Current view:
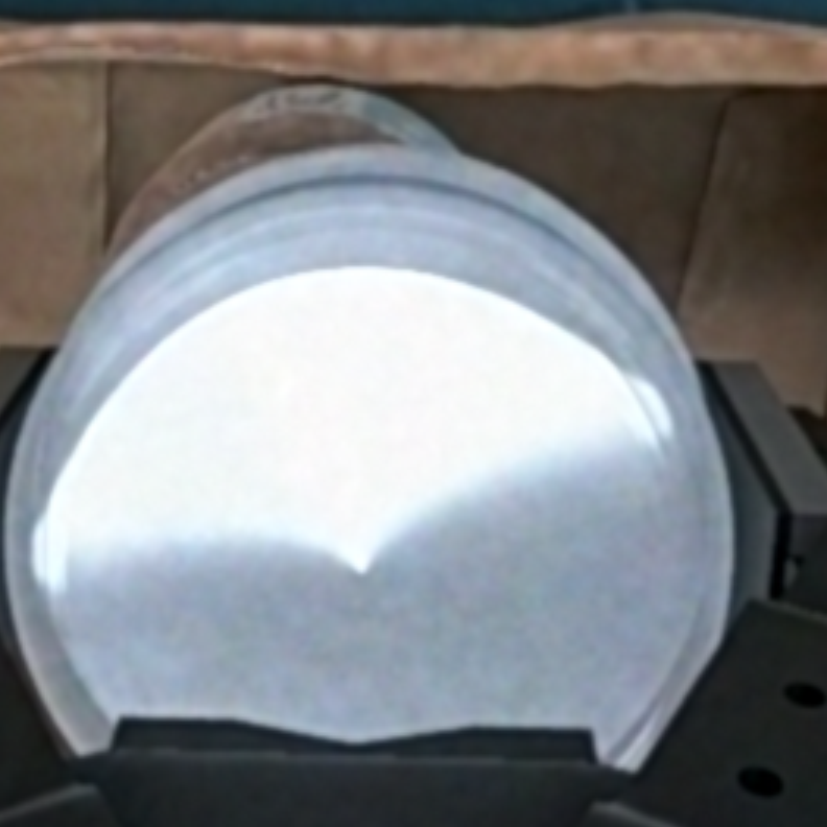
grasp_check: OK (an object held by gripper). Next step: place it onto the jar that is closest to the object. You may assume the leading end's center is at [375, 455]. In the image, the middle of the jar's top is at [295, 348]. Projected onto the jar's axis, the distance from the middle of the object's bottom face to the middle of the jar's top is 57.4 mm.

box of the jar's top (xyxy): [102, 157, 489, 529]
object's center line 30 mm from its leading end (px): [366, 543]
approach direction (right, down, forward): [0.04, -0.21, 0.98]
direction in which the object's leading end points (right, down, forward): [0.03, -0.09, 0.99]
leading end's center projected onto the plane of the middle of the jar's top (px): [386, 315]
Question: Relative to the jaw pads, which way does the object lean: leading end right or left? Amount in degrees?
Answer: right, 1 degree
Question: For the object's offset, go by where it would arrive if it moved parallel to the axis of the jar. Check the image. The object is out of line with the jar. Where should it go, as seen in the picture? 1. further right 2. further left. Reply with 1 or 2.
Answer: 2
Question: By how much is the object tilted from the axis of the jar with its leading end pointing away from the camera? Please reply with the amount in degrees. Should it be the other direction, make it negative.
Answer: 7
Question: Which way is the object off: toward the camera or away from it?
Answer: Toward the camera, 8 mm.
